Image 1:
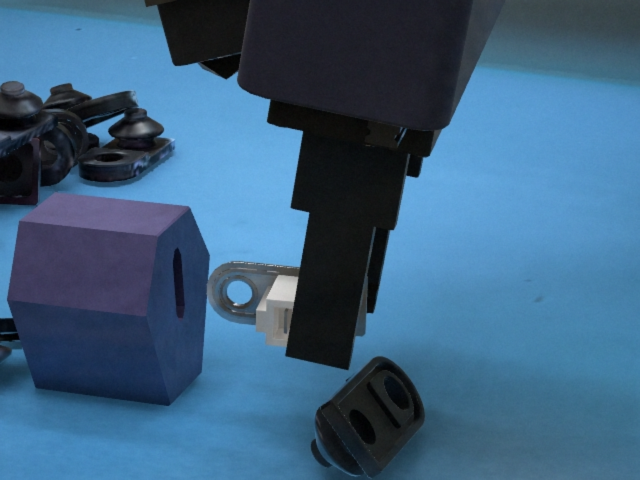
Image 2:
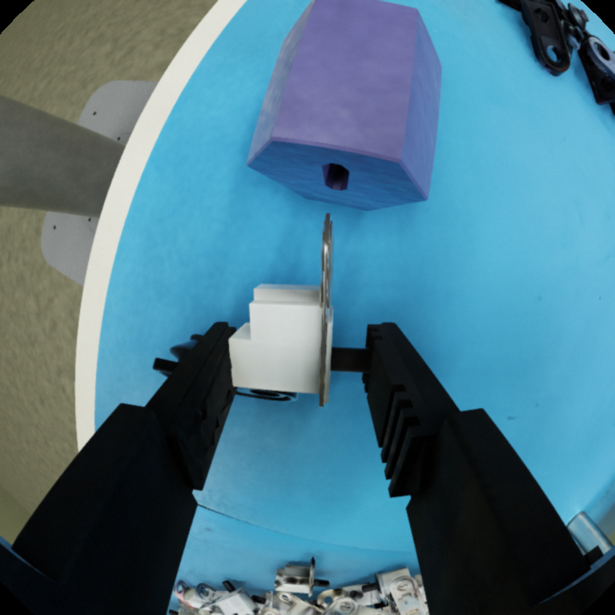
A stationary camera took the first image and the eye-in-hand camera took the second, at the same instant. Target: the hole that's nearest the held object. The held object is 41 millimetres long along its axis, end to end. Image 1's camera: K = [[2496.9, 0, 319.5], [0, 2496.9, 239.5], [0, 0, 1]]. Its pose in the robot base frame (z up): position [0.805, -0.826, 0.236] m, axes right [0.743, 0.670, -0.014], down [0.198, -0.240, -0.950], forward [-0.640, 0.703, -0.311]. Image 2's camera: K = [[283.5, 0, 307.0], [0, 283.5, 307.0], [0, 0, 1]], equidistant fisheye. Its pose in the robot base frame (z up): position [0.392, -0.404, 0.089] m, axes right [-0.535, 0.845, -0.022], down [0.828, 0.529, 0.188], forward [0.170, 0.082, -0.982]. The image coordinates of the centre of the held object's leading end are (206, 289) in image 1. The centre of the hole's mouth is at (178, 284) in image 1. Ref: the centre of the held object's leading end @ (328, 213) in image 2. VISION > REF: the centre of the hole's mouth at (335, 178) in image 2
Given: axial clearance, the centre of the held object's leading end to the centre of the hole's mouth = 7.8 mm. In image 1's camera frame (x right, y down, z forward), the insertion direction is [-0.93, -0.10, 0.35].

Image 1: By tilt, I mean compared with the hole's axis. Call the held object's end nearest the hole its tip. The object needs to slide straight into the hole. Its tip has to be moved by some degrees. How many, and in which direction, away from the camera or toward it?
11 degrees, away from the camera.
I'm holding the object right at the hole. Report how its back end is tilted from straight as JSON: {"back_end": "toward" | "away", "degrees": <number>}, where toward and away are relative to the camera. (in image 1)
{"back_end": "away", "degrees": 11}
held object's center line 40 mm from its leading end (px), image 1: (363, 305)
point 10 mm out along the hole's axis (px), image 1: (215, 288)
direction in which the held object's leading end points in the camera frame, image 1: [-0.98, -0.10, 0.16]
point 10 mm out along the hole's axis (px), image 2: (326, 223)
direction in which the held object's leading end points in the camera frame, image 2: [0.01, -0.97, -0.24]
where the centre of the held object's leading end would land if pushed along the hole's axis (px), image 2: (335, 179)
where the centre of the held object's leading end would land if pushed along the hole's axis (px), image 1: (178, 285)
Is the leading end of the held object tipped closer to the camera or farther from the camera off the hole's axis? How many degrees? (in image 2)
closer, 4 degrees
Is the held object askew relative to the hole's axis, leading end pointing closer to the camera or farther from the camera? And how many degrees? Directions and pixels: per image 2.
closer, 4 degrees
